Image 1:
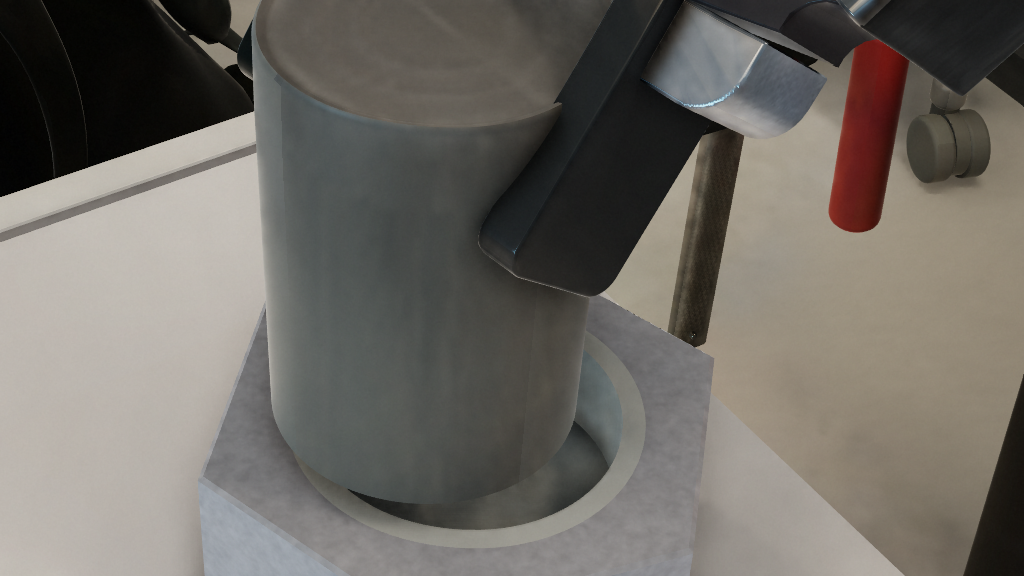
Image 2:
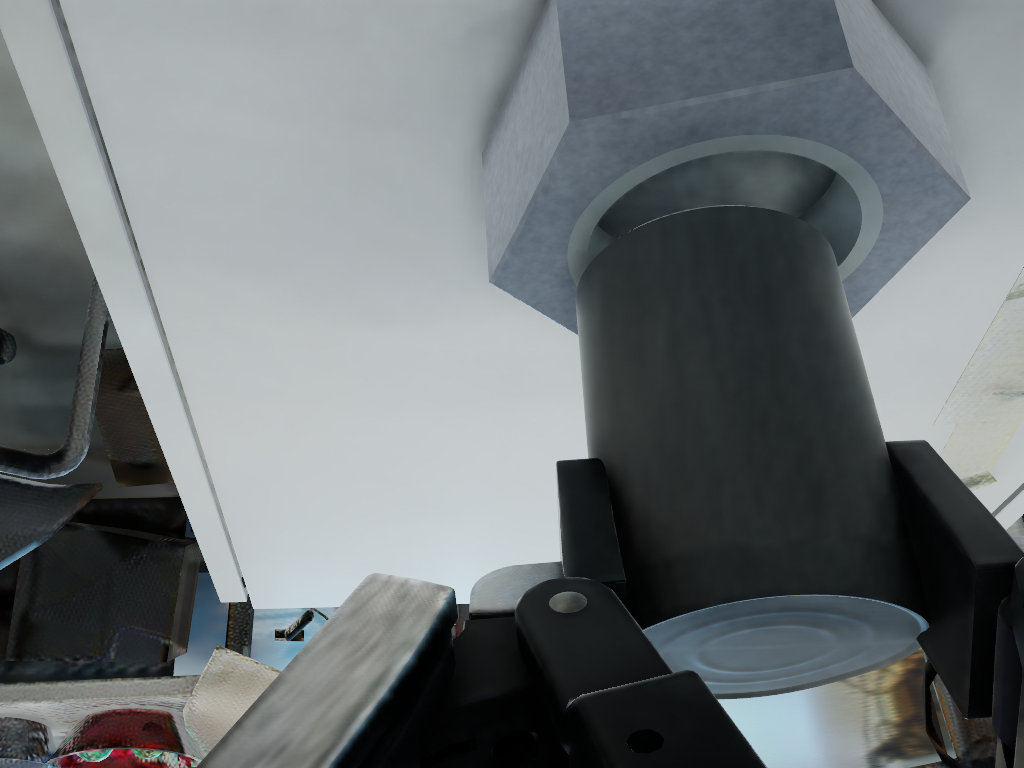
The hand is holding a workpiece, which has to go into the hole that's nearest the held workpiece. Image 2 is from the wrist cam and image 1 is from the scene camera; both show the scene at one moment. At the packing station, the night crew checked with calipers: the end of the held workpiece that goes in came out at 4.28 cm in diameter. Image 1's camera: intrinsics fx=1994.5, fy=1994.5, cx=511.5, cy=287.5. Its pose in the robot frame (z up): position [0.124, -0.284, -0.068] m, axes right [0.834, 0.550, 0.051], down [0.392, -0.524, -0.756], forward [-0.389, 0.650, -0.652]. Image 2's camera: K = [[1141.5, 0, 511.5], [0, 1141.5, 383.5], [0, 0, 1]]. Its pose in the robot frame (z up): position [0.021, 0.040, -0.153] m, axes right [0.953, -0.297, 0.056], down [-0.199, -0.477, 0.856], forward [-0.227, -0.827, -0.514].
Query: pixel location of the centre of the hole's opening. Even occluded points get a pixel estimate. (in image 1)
(467,413)
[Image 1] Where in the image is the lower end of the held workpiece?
(424,397)
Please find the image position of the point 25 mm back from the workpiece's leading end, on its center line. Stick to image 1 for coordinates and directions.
(429,260)
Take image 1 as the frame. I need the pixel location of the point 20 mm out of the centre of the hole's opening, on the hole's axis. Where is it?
(472,307)
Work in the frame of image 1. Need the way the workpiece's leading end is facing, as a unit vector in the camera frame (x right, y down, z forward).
[-0.05, 0.76, 0.65]
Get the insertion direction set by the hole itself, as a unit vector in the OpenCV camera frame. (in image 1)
[-0.05, 0.76, 0.65]
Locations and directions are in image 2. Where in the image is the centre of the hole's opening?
(722,244)
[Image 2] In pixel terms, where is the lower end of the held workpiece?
(703,285)
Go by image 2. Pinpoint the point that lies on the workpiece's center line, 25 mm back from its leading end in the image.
(726,417)
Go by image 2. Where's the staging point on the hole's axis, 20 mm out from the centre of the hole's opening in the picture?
(742,348)
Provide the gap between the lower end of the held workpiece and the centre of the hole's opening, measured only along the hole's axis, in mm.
4.0
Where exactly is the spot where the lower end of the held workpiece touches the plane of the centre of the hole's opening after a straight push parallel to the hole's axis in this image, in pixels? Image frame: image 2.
(700,266)
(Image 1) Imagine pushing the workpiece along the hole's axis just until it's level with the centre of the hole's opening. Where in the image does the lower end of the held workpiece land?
(423,418)
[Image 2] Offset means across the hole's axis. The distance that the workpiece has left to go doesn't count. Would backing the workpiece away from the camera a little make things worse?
Yes
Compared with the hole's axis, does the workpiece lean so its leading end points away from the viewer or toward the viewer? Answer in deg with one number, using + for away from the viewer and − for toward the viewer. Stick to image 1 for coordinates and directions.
0
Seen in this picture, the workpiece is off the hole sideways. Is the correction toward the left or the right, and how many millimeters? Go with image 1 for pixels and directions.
Toward the right, 6.1 mm
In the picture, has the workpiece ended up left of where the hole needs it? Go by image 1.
Yes
